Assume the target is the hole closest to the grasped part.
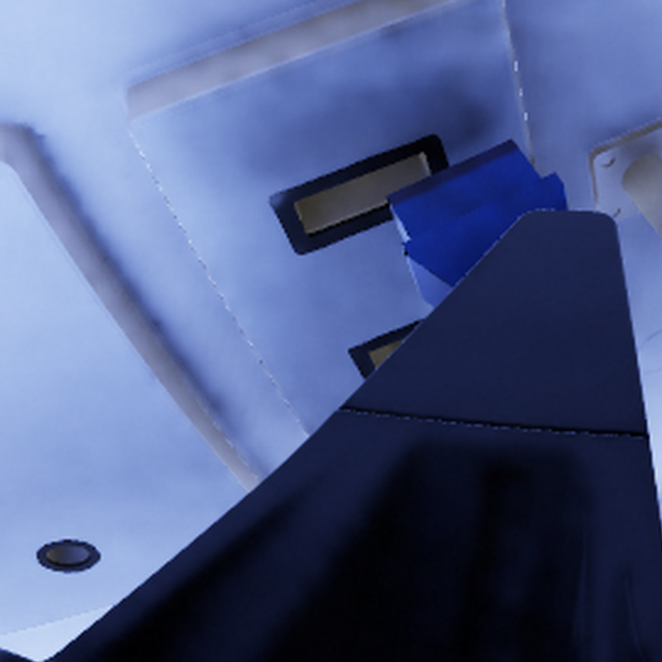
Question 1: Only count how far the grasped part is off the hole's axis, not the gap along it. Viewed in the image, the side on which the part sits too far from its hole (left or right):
Right
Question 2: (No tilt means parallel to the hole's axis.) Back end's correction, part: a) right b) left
b
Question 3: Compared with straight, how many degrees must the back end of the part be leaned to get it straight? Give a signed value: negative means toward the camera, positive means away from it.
-5°
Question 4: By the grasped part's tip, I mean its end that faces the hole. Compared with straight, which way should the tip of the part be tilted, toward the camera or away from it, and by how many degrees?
Away from the camera, 5°
